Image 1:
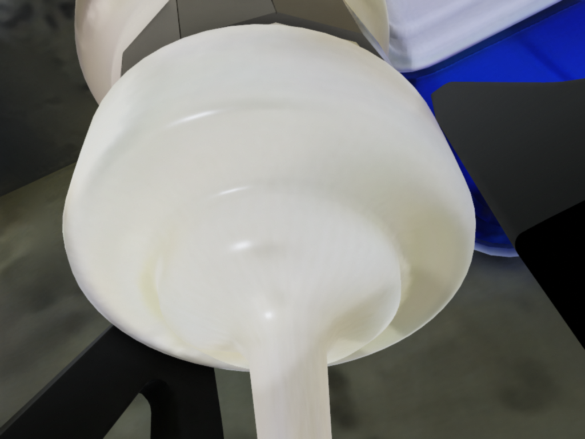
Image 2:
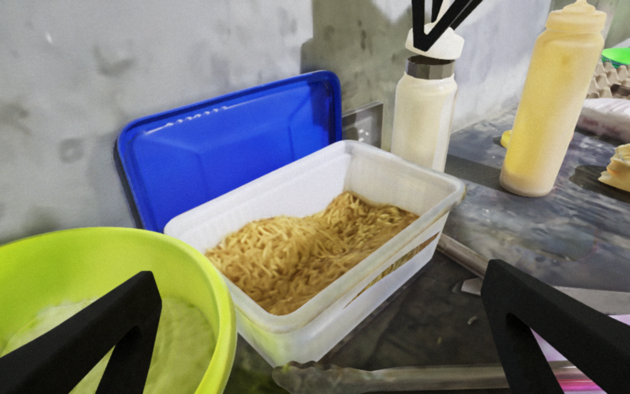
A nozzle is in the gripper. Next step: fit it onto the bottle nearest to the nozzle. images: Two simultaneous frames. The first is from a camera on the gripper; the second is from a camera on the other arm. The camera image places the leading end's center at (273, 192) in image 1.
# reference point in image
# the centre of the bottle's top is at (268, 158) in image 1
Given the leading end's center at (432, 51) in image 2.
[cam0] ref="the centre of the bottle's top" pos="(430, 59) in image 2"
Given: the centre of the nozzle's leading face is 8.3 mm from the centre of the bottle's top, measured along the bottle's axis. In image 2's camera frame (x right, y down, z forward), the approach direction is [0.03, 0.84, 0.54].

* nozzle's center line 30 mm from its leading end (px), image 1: (289, 362)
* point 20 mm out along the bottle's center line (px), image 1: (293, 249)
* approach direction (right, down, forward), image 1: [-0.21, -0.74, 0.64]
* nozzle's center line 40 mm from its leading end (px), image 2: (443, 9)
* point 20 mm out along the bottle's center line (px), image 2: (433, 39)
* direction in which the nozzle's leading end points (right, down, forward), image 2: [-0.12, 0.81, 0.58]
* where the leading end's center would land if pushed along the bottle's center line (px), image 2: (431, 59)
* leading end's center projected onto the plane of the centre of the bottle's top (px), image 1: (264, 158)

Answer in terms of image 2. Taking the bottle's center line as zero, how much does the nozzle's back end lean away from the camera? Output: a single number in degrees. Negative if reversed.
-1

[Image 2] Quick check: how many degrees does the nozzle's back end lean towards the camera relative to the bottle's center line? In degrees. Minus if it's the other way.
1

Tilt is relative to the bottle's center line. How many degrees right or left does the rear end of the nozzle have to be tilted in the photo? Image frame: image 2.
9° left.

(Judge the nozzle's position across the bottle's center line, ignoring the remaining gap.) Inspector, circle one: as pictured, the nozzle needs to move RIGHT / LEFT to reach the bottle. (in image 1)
Right

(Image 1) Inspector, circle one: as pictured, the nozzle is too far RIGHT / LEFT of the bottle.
Left

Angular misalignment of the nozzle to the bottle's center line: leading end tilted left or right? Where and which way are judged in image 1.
right

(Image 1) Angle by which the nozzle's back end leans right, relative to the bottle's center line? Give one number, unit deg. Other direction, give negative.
-6
